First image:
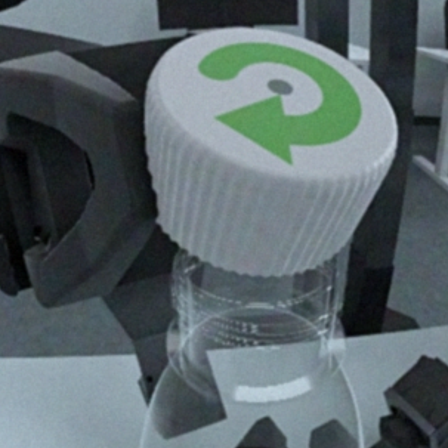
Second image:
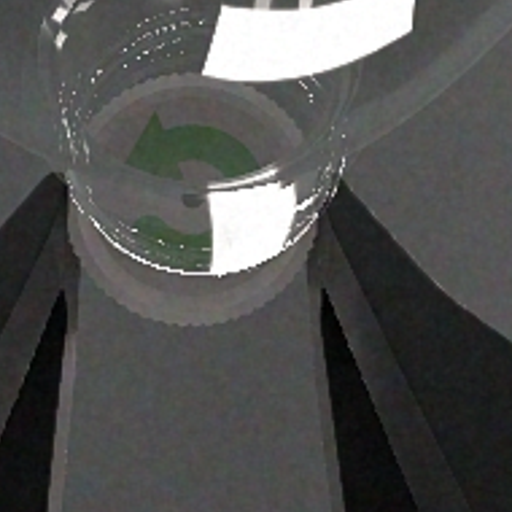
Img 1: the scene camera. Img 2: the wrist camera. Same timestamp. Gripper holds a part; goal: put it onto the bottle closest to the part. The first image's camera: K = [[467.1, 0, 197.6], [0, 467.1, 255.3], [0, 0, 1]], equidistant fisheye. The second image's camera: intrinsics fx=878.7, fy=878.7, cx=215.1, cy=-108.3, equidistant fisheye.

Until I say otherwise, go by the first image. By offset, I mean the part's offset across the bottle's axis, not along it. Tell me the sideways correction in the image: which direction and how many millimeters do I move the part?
Right, 0.7 mm
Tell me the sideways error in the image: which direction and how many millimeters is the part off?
Left, 0.7 mm
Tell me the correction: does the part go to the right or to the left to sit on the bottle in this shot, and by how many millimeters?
To the right, 0.7 millimeters
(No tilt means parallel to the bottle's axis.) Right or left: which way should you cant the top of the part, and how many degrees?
Left, 11 degrees
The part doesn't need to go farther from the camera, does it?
Yes, it does.
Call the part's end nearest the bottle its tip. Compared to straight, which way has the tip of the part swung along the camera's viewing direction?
Away from the camera
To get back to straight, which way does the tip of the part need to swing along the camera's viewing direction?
Toward the camera
